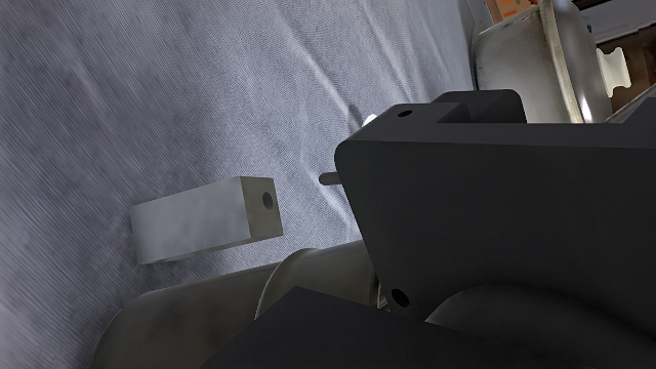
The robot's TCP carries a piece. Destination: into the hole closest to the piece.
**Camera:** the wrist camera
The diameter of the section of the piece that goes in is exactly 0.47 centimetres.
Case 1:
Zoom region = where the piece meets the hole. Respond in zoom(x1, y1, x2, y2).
zoom(240, 130, 350, 240)
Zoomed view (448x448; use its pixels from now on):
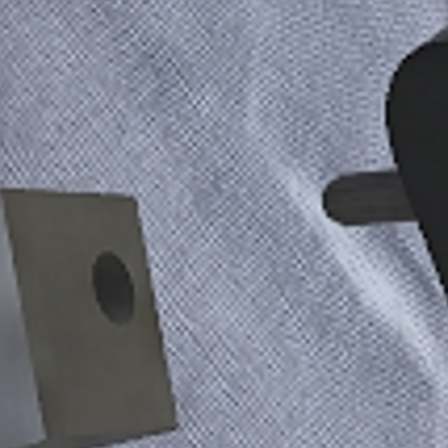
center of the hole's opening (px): [114, 288]
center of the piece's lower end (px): [332, 201]
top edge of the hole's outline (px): [104, 252]
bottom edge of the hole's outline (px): [123, 325]
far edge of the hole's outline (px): [132, 283]
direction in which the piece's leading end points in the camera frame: [-0.82, 0.07, 0.57]
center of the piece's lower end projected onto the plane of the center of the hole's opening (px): [127, 256]
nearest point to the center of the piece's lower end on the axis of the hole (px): [321, 234]
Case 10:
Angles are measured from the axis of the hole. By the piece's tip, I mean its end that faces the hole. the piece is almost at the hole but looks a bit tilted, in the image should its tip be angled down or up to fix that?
its tip should be angled down.
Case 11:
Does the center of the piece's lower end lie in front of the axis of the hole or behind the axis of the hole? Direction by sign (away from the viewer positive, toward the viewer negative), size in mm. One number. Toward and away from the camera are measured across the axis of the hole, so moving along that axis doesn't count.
3
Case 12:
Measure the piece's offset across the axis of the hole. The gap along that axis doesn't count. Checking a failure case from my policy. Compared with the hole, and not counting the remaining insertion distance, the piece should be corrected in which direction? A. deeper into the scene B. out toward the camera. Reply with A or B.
B
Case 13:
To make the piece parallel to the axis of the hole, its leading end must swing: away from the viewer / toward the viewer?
toward
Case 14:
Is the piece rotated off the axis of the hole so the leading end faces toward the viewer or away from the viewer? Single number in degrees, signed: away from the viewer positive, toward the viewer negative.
9
